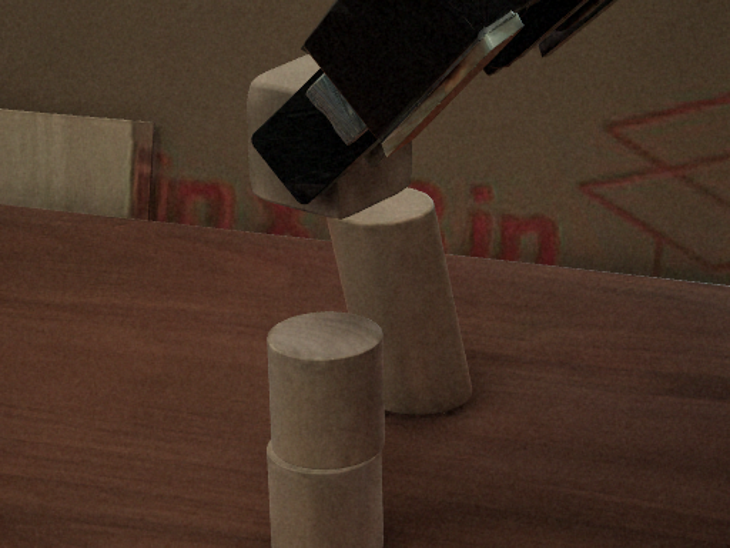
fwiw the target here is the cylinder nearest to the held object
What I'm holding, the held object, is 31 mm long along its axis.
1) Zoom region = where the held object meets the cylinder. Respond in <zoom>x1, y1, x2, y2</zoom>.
<zoom>170, 70, 520, 420</zoom>
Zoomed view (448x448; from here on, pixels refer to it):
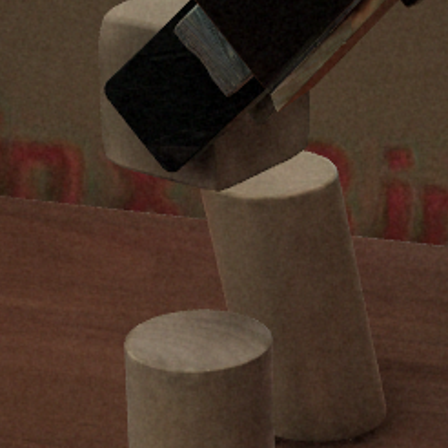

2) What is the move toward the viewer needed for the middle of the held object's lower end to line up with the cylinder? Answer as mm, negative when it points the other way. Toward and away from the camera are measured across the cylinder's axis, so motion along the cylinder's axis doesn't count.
+9

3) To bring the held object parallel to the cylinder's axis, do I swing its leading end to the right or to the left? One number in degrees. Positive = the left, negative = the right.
0

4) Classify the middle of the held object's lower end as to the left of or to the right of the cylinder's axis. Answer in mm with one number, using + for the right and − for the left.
+3

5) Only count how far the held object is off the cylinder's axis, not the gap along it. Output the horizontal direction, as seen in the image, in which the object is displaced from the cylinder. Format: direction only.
right

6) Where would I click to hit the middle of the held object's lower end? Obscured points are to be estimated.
[205, 157]

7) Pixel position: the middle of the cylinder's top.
[198, 339]

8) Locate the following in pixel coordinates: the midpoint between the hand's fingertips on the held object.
[190, 100]

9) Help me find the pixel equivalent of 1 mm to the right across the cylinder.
5.2

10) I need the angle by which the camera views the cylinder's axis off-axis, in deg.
65°

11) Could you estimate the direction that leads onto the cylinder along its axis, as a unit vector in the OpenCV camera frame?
[0.03, 0.92, 0.39]

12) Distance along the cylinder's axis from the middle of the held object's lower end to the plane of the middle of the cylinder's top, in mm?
34 mm

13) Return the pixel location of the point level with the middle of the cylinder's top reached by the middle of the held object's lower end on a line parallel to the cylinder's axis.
[211, 320]
